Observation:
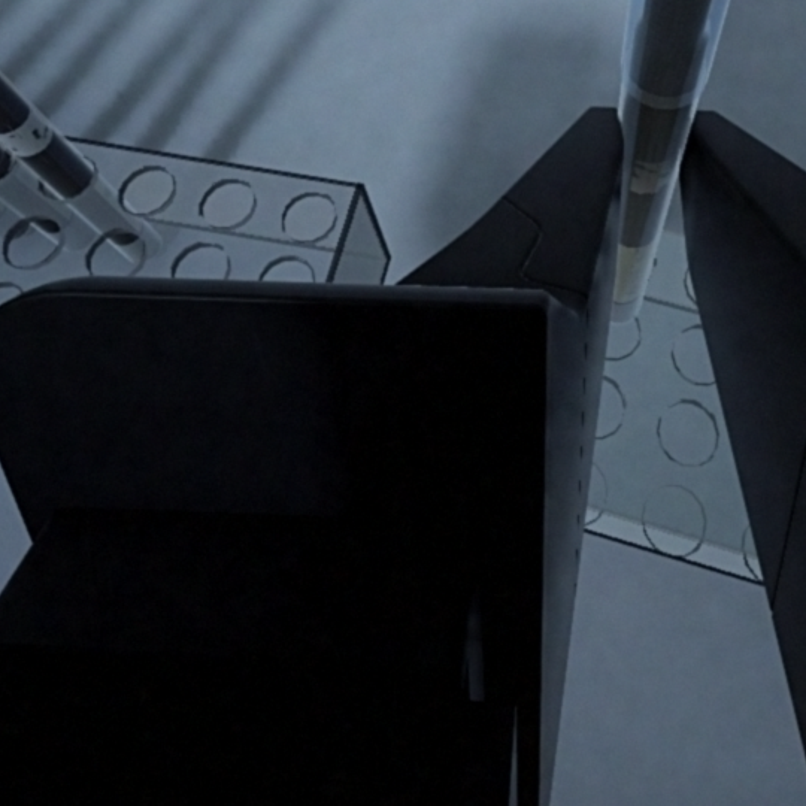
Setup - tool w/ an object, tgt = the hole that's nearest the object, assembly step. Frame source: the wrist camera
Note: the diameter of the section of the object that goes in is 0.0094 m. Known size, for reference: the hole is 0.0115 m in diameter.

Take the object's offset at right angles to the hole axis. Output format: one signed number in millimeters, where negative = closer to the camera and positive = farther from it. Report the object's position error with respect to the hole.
5
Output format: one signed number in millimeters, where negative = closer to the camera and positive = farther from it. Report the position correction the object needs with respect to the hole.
-5
